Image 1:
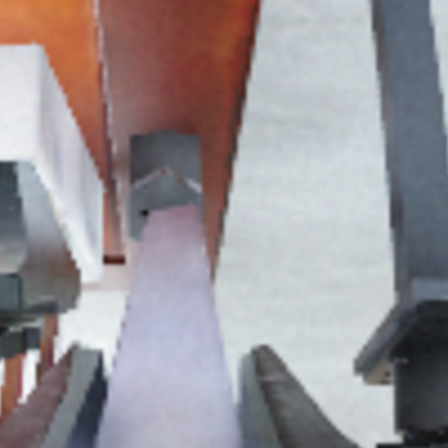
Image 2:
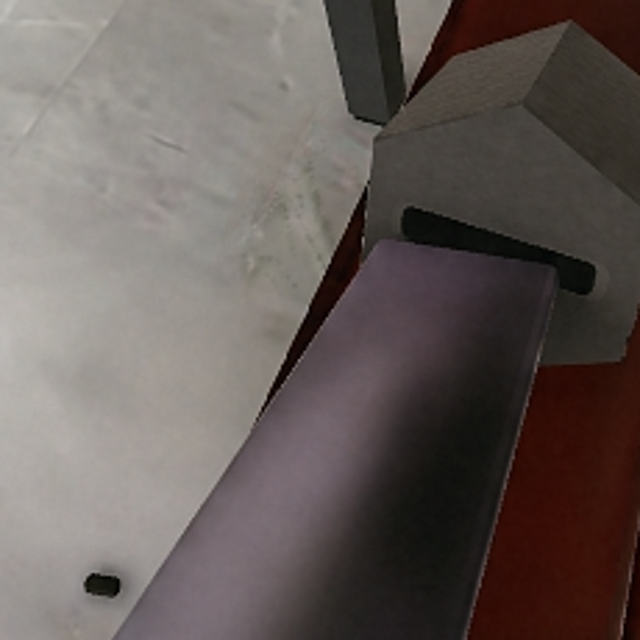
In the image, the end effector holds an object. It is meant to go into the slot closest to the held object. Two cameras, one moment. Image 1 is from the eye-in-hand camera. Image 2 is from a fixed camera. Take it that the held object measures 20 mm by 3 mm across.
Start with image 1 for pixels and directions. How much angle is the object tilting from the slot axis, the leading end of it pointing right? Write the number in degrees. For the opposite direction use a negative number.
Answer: 1

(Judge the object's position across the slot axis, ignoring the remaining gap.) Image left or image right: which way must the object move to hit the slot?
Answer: Image left

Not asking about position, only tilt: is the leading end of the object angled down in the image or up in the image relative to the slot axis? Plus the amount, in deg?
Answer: 1 deg down

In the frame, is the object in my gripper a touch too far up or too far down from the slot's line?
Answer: up

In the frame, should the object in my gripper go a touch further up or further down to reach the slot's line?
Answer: down

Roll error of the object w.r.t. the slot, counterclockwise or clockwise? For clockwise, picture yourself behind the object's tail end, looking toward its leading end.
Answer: Counterclockwise
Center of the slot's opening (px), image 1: [165, 215]
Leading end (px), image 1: [172, 211]
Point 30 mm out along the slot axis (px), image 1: [166, 226]
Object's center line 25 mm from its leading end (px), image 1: [172, 218]
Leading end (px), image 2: [463, 262]
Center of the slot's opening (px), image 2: [493, 249]
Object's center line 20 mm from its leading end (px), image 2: [402, 395]
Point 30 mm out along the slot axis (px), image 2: [391, 465]
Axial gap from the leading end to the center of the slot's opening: 1 mm
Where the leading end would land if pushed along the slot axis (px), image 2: [467, 255]
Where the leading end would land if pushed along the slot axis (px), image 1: [172, 211]

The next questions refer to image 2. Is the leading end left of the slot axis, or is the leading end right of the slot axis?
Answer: Left
